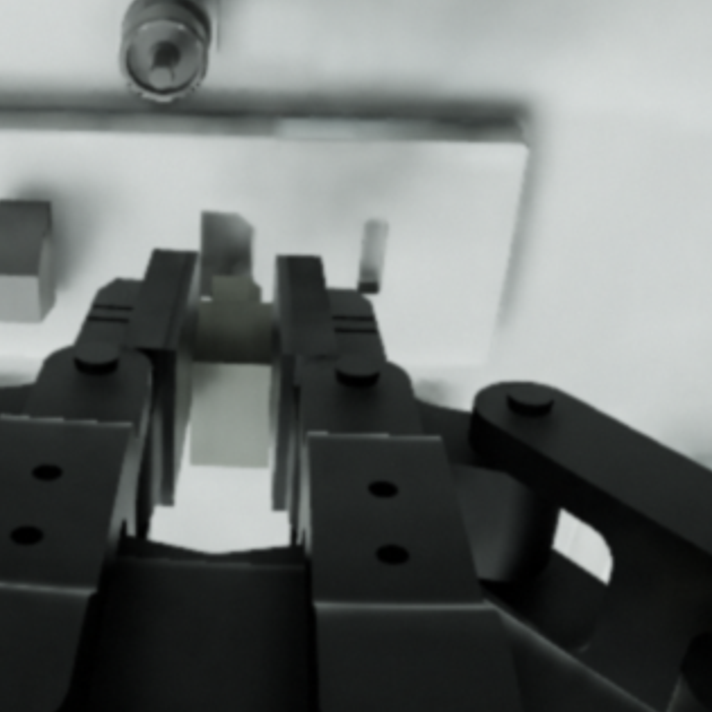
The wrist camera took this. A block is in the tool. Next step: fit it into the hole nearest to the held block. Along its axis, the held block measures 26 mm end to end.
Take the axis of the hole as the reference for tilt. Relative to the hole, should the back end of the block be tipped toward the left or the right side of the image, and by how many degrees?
Toward the right side, 3.3 degrees

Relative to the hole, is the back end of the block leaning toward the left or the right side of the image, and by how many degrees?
Toward the left side, 3.3 degrees

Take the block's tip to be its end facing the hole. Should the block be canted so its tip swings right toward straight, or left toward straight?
Left

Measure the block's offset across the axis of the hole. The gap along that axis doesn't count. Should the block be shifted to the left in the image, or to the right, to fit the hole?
It should be shifted to the left.

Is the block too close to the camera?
No.

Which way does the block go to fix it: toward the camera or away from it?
Toward the camera, 1.1 mm.
